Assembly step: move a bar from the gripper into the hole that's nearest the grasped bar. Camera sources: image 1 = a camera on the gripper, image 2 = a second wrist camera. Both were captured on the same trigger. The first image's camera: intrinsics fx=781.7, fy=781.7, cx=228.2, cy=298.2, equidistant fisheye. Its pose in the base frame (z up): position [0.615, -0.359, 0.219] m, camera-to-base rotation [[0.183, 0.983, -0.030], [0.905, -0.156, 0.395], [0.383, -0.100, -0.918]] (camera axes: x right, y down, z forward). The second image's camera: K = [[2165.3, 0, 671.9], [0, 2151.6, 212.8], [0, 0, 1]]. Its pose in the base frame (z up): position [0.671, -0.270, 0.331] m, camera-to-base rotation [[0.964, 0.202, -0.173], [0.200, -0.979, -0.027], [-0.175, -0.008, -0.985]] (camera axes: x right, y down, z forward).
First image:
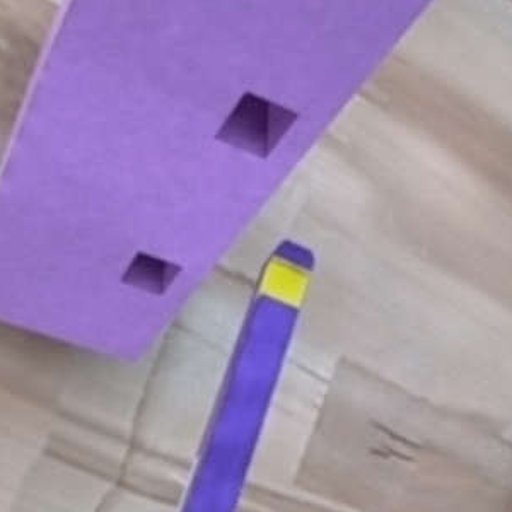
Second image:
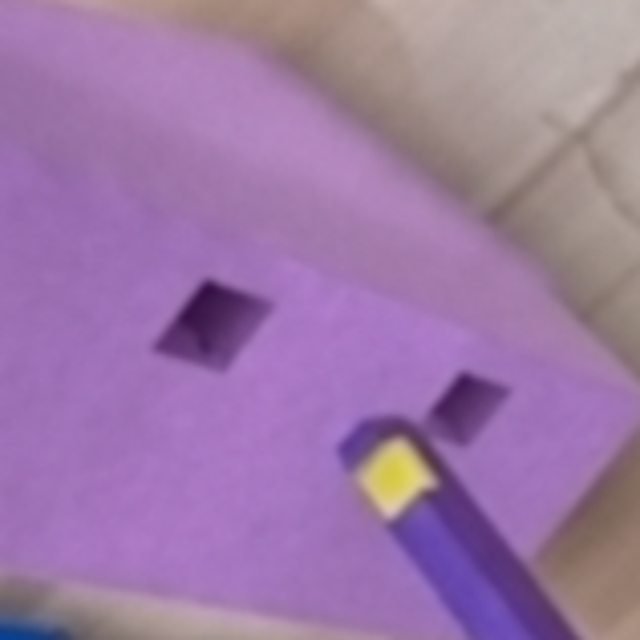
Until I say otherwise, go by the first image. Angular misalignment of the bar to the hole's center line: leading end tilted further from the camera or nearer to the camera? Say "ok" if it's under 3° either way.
nearer
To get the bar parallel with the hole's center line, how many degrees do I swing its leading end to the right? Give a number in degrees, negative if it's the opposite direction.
-15
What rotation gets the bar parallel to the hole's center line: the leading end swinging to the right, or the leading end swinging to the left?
left
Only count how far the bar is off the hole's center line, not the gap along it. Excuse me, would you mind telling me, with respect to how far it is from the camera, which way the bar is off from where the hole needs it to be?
Too far from the camera
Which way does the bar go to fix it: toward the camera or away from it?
Toward the camera, 1 mm.
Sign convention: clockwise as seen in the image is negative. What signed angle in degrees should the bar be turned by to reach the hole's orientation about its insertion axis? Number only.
-9
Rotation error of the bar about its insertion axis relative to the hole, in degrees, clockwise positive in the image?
-9
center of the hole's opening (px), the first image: (256, 126)
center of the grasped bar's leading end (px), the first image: (291, 252)
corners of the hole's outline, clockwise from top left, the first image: (245, 90), (300, 114), (265, 159), (213, 138)
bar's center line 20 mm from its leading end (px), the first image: (251, 372)
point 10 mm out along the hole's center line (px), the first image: (253, 167)
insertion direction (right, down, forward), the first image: [0.06, -0.81, 0.58]
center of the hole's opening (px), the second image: (214, 326)
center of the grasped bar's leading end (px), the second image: (366, 428)
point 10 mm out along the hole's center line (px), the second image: (260, 380)
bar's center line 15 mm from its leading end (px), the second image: (451, 540)
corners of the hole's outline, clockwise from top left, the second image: (204, 276), (278, 303), (224, 373), (148, 350)
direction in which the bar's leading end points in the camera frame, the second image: [-0.61, -0.73, 0.31]
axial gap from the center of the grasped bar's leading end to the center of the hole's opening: 27 mm
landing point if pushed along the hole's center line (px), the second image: (235, 279)
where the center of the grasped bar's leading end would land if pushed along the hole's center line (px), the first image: (293, 132)
